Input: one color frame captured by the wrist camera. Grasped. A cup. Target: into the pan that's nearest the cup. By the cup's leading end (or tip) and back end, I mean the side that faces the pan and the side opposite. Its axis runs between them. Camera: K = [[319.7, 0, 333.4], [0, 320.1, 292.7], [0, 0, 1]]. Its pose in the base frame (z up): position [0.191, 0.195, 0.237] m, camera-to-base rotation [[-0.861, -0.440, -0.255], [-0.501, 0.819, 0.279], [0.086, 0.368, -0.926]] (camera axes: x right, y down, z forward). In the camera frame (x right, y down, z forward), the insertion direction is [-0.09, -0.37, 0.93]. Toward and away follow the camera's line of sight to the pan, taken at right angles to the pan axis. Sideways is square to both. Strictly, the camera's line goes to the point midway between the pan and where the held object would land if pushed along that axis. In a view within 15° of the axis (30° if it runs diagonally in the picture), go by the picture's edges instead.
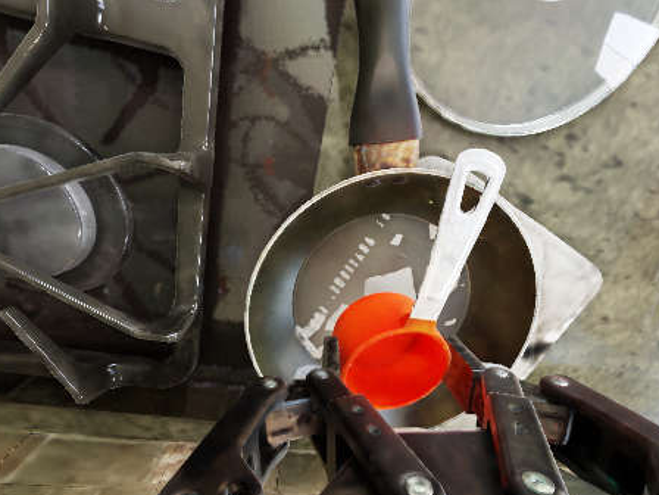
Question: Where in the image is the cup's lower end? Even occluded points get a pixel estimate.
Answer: (377, 329)
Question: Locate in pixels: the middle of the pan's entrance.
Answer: (395, 326)
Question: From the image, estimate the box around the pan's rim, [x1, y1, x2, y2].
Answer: [249, 172, 535, 436]
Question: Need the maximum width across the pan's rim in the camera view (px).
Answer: 295
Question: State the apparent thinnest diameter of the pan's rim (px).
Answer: 255
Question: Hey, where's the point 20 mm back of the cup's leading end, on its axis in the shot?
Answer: (388, 355)
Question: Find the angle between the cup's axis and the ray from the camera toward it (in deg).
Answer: 43
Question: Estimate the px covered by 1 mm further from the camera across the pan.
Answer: 1.3
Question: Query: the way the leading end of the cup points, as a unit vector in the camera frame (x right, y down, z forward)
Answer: [-0.17, -0.54, 0.82]
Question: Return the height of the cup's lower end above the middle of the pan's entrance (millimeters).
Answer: 35.9
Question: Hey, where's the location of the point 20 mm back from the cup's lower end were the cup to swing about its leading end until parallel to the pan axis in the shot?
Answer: (386, 348)
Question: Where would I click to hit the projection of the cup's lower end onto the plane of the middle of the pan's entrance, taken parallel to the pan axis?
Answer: (366, 303)
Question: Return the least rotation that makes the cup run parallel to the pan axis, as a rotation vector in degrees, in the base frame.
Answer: [8, 10, 0]
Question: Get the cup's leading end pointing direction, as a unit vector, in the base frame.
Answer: [0.17, -0.13, -0.98]
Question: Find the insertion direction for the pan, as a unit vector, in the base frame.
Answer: [0.00, 0.00, -1.00]
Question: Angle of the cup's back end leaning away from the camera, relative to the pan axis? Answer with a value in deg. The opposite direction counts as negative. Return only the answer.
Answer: 12
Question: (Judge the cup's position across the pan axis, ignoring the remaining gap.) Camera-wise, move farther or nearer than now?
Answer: Farther
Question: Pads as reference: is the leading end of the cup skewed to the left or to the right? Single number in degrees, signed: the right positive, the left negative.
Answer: -8
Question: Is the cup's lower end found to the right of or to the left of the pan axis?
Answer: left
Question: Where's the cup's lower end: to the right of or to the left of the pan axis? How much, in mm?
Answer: 10.5 mm left
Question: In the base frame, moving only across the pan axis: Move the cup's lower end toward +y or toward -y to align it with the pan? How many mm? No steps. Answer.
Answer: 4.6 mm +y
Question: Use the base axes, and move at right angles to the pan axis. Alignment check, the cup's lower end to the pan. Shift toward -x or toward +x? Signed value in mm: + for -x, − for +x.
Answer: 26.9
